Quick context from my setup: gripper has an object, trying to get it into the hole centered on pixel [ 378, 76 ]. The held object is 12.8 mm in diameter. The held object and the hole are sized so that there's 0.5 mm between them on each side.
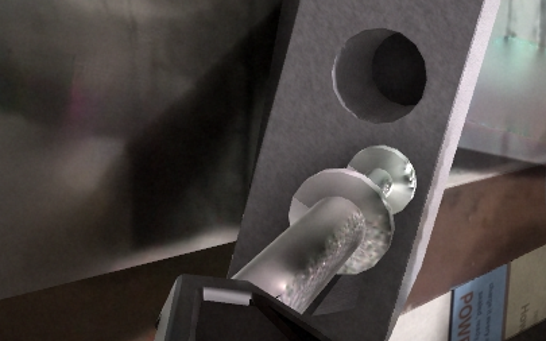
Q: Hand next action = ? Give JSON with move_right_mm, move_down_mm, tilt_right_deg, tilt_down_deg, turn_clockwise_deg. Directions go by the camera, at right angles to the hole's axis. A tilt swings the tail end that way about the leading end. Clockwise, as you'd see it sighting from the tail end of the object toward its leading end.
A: {"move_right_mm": -1.4, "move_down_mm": -14.3, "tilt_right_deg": 6, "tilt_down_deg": -7, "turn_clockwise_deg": 0}
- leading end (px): (381, 179)
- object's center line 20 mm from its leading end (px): (335, 227)
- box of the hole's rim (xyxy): [331, 27, 427, 123]
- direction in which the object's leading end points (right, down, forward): [0.35, -0.19, 0.92]
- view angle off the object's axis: 23°
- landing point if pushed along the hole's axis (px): (387, 173)
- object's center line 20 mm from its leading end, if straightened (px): (353, 208)
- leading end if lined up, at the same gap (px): (372, 77)
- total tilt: 10°
